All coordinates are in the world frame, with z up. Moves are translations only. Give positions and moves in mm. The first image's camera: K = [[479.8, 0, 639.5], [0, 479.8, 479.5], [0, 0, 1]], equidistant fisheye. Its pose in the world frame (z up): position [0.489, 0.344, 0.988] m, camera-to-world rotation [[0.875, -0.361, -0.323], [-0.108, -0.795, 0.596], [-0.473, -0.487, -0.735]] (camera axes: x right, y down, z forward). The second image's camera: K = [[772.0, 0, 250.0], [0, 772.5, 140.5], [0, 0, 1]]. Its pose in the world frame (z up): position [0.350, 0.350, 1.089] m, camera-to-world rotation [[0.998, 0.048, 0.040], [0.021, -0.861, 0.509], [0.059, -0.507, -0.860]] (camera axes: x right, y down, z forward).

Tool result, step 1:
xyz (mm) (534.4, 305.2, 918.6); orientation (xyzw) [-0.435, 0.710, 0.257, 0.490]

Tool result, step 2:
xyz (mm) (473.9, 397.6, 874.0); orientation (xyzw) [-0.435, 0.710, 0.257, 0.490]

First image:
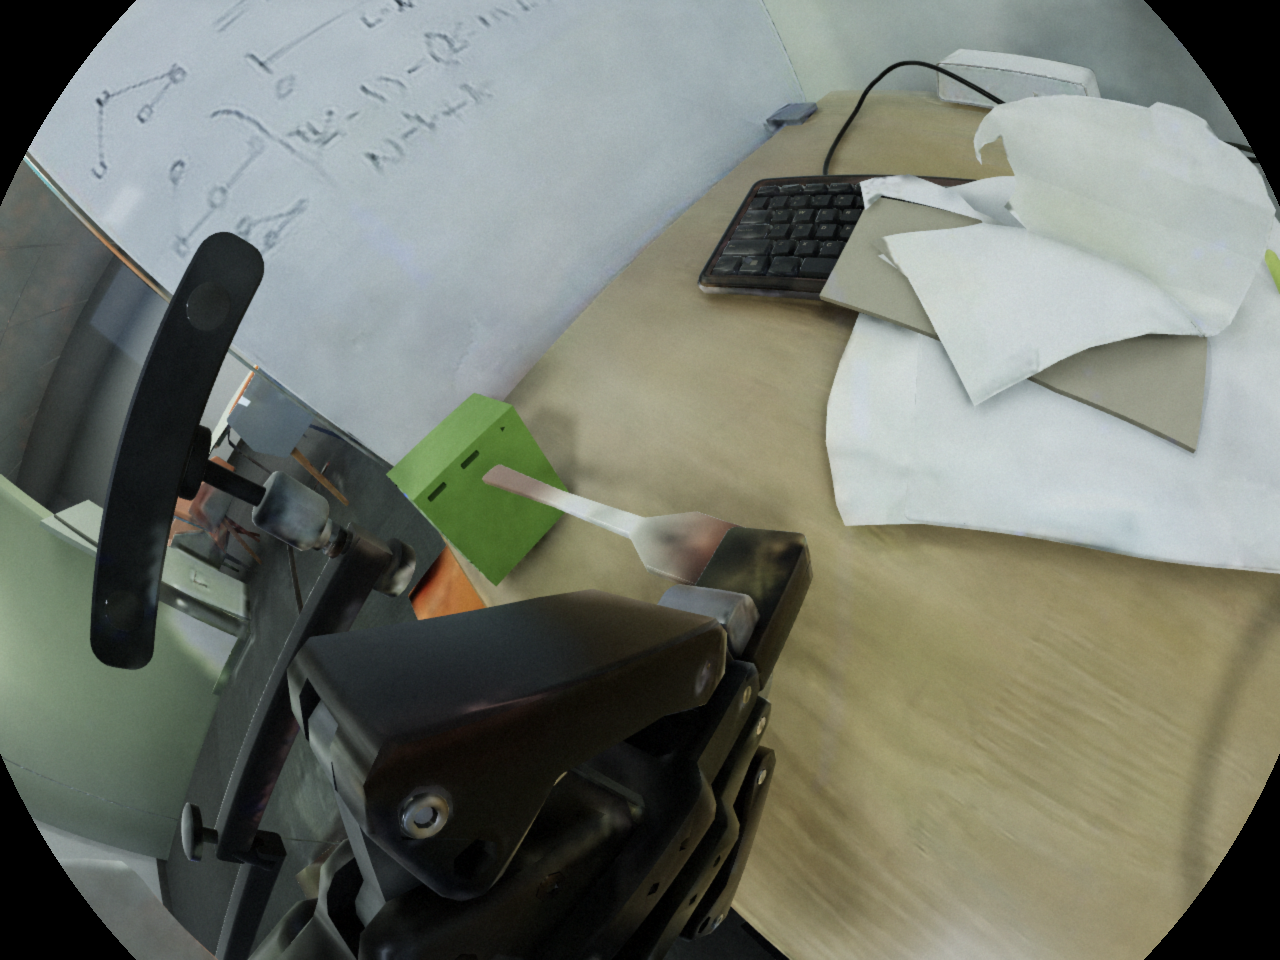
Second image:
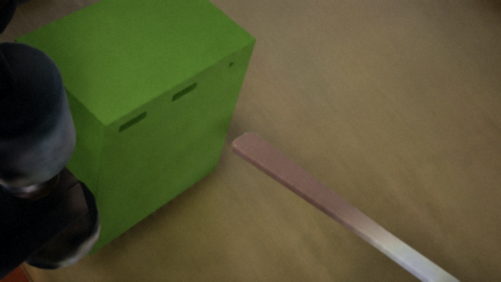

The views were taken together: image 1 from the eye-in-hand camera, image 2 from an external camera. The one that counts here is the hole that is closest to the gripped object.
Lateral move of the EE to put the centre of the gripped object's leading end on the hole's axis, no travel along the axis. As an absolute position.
(474.6, 398.3, 870.8)

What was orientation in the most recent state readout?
[-0.435, 0.710, 0.257, 0.490]
